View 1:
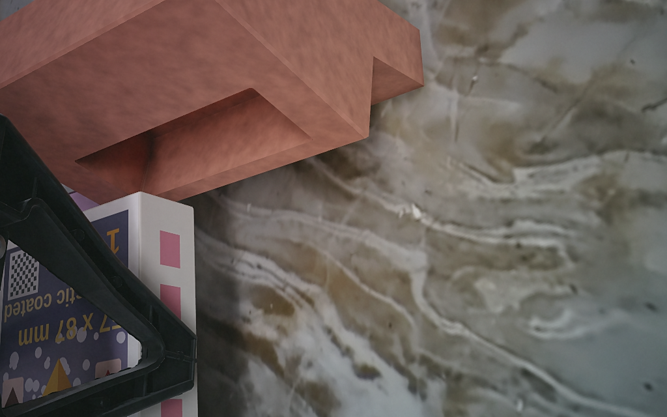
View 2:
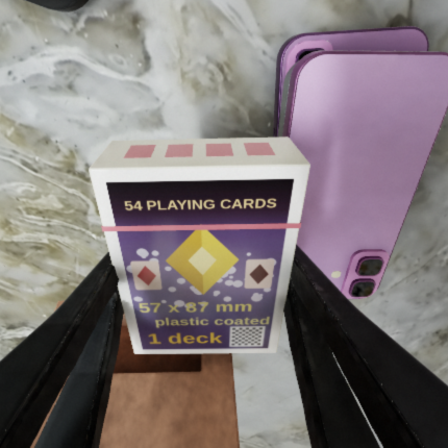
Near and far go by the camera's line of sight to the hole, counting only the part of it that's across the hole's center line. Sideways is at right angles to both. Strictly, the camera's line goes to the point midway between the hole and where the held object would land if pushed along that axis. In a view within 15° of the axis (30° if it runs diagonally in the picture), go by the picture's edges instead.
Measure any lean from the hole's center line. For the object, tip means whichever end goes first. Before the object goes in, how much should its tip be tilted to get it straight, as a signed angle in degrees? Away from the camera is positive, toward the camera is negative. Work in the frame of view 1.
+8.4°
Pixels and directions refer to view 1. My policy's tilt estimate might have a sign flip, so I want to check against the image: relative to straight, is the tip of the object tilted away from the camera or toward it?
The tip is tilted toward the camera.
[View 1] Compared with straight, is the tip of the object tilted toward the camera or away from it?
The tip is tilted 8.4° toward the camera.
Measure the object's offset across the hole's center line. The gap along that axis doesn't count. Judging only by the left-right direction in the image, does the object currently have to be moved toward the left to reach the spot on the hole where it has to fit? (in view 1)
No
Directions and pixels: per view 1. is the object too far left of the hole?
yes
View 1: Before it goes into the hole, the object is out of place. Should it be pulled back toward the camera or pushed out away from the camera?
Pulled back
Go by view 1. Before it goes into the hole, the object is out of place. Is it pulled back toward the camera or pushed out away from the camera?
Pushed out
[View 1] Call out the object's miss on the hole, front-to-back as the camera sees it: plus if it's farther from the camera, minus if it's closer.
+28 mm
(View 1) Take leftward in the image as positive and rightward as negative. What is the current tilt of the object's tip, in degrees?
11.6°
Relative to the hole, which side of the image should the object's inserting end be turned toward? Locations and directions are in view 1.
Right
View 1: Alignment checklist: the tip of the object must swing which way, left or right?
right
